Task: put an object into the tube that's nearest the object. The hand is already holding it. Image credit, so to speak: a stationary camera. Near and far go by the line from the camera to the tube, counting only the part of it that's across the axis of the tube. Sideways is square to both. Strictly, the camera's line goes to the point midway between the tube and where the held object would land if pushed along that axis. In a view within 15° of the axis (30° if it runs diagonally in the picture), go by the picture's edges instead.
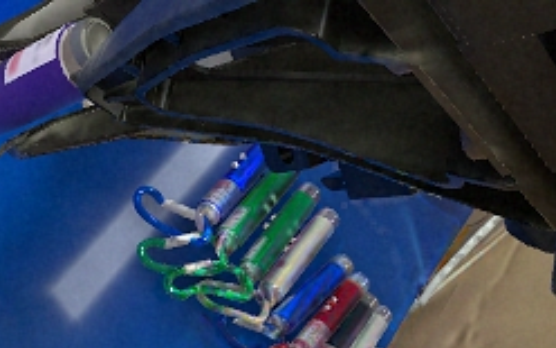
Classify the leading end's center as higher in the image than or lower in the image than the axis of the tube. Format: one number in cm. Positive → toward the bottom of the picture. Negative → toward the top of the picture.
-0.16
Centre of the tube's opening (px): [86, 58]
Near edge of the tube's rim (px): [65, 69]
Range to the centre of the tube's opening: 15.3 cm
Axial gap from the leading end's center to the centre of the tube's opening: 0.24 cm
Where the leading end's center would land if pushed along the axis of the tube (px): [79, 51]
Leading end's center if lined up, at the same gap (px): [94, 54]
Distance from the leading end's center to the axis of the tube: 0.17 cm
